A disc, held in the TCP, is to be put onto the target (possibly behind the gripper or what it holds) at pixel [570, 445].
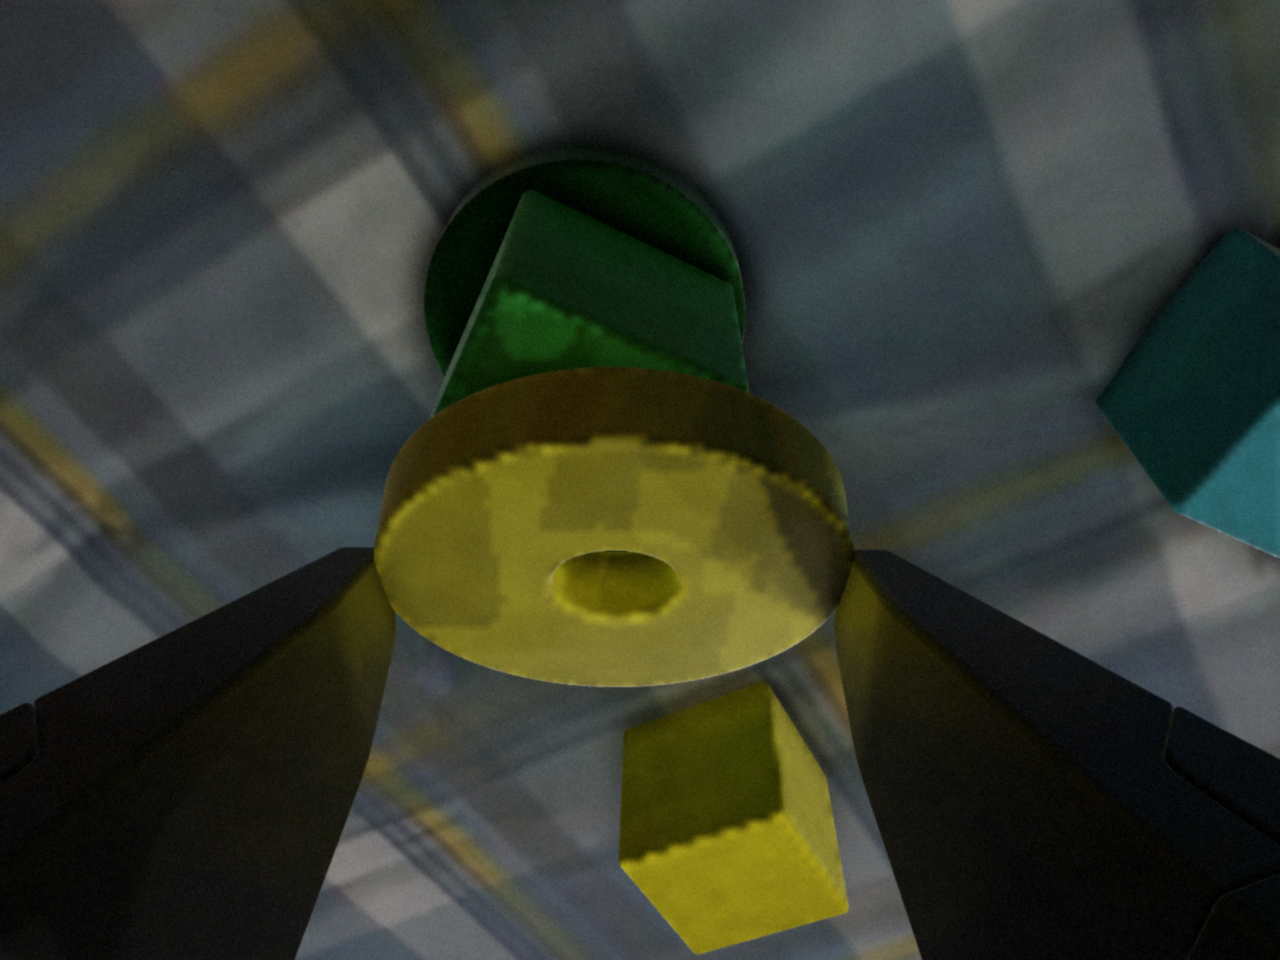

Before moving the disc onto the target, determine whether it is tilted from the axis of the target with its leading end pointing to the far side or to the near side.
Near side
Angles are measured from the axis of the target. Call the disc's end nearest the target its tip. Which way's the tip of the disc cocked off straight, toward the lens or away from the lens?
Toward
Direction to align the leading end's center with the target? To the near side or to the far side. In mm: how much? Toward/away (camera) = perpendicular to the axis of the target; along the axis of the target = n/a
2 mm to the far side
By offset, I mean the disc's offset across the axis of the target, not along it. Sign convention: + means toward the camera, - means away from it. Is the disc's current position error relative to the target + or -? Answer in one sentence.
The error is +.
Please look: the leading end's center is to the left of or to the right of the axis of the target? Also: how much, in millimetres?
5 mm right
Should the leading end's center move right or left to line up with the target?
Left
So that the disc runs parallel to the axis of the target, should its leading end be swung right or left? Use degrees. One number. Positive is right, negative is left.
3
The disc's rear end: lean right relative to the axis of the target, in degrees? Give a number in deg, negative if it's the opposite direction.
3
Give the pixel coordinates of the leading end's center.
(615, 517)
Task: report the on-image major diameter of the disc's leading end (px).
458
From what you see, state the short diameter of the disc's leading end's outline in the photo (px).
261
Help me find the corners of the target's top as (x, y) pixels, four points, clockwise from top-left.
(493, 274), (755, 391), (633, 586), (398, 495)
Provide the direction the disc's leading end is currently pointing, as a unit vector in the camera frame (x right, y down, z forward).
[-0.01, -0.81, 0.59]
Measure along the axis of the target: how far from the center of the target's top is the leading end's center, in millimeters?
16 mm
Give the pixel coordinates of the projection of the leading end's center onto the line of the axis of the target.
(558, 532)
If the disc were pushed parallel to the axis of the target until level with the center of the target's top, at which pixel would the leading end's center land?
(620, 431)
